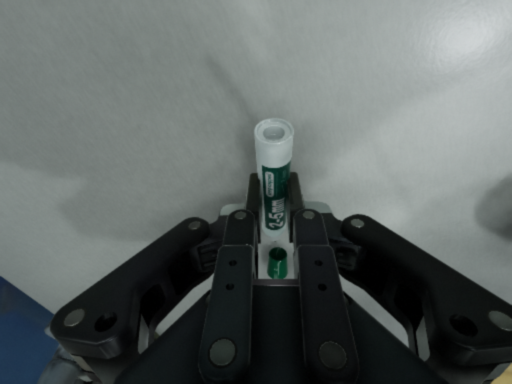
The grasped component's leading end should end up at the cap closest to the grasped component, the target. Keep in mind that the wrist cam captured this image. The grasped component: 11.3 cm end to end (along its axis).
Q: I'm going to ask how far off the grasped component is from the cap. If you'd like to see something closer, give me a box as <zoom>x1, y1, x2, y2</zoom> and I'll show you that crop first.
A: <zoom>220, 190, 320, 290</zoom>
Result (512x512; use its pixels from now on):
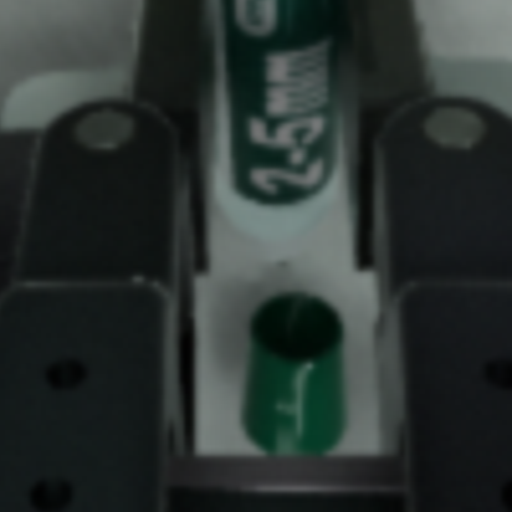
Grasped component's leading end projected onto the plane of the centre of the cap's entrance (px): [280, 327]
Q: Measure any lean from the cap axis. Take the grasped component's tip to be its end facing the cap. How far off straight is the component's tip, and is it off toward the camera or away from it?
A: 18.4°, away from the camera
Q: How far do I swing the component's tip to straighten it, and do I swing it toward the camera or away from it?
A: 18.4°, toward the camera
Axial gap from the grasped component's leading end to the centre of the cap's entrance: 17.1 mm
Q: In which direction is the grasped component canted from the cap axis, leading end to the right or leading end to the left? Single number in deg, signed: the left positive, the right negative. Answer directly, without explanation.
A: -0.2
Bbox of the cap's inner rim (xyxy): [256, 296, 337, 359]
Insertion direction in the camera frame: [0.03, 0.81, 0.58]
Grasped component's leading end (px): [281, 253]
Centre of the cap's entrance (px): [296, 327]
